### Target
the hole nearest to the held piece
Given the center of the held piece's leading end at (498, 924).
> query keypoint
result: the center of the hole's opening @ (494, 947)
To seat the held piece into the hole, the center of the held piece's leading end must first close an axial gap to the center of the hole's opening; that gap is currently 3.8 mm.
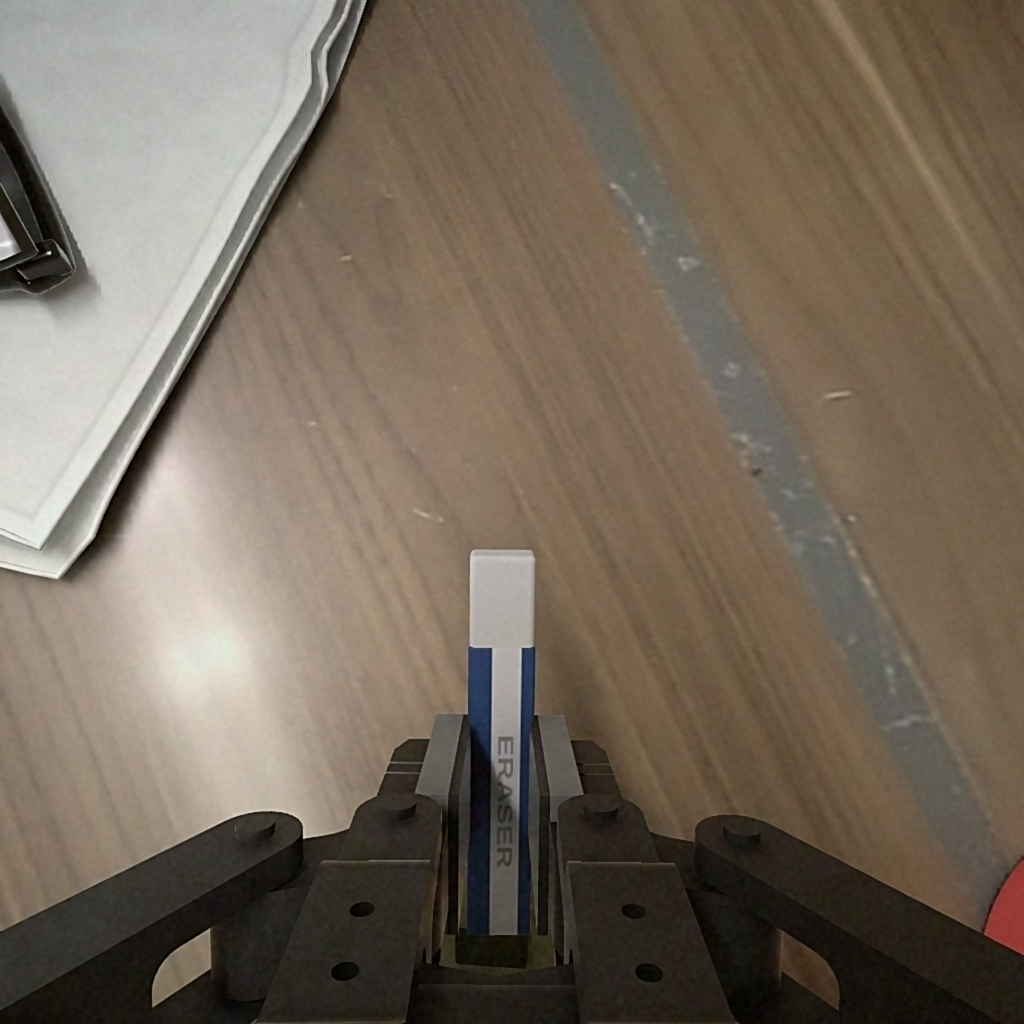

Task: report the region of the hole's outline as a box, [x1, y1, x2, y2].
[455, 927, 536, 969]
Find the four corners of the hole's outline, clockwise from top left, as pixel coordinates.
(455, 927), (530, 932), (536, 969), (455, 964)
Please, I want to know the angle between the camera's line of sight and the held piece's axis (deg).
54
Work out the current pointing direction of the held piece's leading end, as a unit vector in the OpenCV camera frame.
[-0.01, 0.99, 0.14]
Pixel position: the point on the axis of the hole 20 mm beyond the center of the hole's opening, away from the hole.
(507, 854)
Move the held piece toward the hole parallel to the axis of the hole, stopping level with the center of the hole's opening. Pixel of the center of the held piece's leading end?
(495, 941)
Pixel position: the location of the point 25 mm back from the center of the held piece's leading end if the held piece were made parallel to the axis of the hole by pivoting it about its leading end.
(514, 806)
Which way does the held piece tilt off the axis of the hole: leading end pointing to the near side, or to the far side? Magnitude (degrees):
1 degree to the far side
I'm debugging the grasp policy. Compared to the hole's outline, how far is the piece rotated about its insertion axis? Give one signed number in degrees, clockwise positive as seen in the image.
2°
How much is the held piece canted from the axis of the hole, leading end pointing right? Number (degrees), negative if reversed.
7
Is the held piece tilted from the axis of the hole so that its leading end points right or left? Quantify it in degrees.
7 degrees right
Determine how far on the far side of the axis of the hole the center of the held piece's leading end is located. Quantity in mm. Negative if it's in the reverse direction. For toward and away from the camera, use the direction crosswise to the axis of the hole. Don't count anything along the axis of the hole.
1.9
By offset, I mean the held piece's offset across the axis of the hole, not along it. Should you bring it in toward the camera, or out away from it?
In toward the camera
